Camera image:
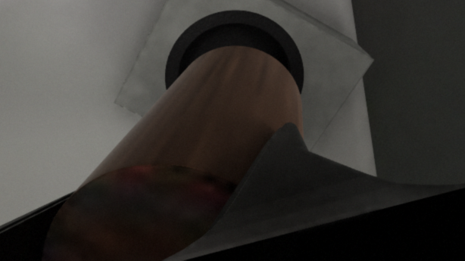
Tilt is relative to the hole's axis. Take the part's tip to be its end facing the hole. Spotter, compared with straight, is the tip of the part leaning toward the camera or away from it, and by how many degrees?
Away from the camera, 5.5°
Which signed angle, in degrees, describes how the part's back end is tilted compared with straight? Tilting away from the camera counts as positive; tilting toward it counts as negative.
-5.5°
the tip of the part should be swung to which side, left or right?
left
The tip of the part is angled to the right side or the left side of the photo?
It is angled to the right side.
